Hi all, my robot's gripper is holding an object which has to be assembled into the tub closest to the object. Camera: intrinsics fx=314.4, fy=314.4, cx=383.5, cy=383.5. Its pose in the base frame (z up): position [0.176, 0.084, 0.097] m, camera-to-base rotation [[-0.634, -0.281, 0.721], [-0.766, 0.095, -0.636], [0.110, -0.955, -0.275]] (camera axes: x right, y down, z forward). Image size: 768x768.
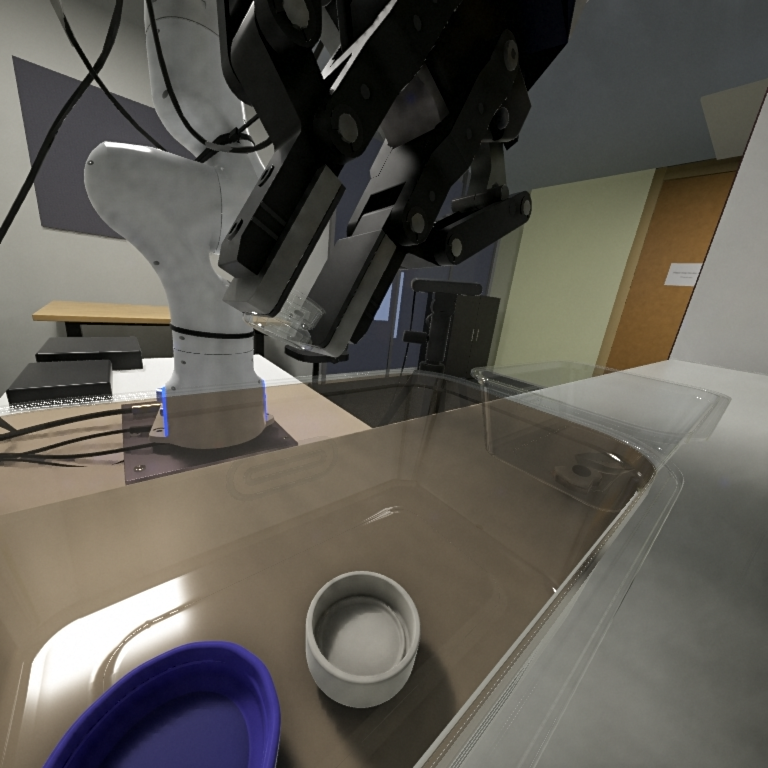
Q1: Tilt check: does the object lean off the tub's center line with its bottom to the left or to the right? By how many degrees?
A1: left, 22°
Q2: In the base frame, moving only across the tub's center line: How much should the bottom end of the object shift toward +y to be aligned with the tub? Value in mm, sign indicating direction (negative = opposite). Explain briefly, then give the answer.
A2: Move to the right ≈ 20.6 mm, along [-0.47, -0.88, 0.00]
Move away from the viewer ≈ -15.1 mm, along [0.88, -0.47, 0.00]
y: 20.6 × -0.88 + -15.1 × -0.47 = -11.0 mm
Answer: -11.0
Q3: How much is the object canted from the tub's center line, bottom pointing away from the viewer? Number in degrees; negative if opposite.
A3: -16
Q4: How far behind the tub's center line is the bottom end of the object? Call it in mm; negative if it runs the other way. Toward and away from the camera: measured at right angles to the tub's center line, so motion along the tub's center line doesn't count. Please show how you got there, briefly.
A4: Bottom at [276, 337], tub at [352, 440]
Gap along the axis ≈ 22.4 mm
Pushed straight in, it lands at [275, 415]
Its miss has a component of 23.5 px away from the viewer
Scale that way ≈ 1.56 px/mm
Offset = 23.5 / 1.56 = 15.1 mm
Answer: 15.1
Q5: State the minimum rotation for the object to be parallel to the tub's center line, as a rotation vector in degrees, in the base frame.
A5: [-26, -3, 0]
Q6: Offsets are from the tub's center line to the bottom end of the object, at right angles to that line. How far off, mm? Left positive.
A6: 20.6 mm
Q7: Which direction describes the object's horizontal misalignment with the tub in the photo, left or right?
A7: Left
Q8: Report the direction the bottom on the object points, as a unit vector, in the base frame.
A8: [-0.05, 0.45, -0.89]
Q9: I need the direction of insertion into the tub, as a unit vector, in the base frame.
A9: [0.00, 0.00, -1.00]
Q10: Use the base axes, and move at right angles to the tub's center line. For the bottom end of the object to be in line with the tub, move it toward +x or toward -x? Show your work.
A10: Move to the right ≈ 20.6 mm, along [-0.47, -0.88, 0.00]
Move away from the viewer ≈ -15.1 mm, along [0.88, -0.47, 0.00]
x: 20.6 × -0.47 + -15.1 × 0.88 = -23.0 mm
Answer: -x
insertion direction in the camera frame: [-0.11, 0.96, 0.28]
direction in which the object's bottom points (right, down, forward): [-0.41, 0.91, -0.07]
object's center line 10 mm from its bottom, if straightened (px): [277, 299]
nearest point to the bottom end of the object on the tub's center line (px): [360, 354]
